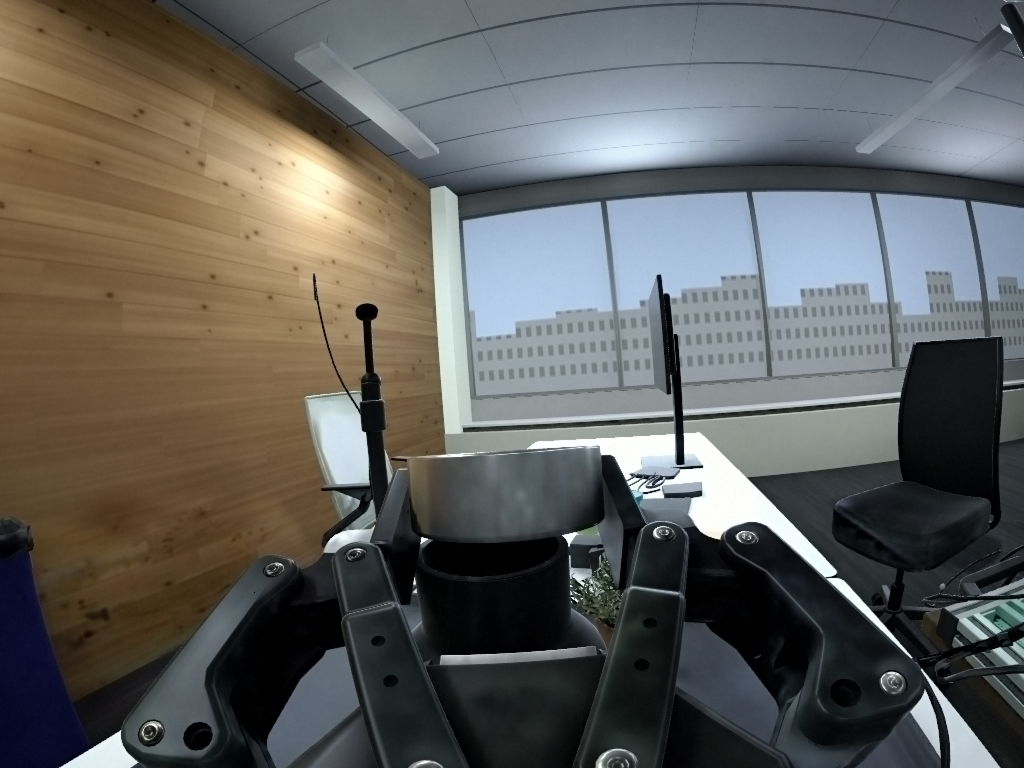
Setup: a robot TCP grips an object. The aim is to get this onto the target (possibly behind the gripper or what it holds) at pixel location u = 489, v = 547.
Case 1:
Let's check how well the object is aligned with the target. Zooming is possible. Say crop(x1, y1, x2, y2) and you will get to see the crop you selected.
crop(370, 428, 710, 768)
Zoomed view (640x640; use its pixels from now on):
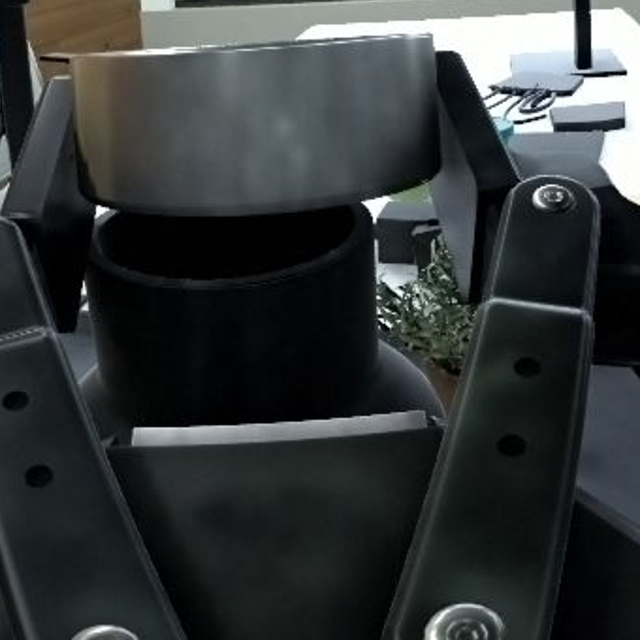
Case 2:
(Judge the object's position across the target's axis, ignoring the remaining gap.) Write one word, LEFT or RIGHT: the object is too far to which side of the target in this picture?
RIGHT
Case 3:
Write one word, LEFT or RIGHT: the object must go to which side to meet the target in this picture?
LEFT
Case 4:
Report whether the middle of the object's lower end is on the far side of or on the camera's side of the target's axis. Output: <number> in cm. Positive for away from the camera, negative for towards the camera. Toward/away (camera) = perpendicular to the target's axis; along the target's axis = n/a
-0.61
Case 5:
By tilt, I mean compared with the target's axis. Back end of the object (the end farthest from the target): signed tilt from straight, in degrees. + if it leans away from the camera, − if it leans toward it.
10°
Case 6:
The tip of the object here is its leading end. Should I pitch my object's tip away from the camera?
Yes.
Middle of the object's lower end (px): [261, 184]
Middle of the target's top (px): [225, 225]
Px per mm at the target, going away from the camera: 2.1
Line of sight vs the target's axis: 69°
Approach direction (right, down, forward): [0.07, 1.00, 0.02]
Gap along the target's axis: 0.87 cm
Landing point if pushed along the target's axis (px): [265, 235]
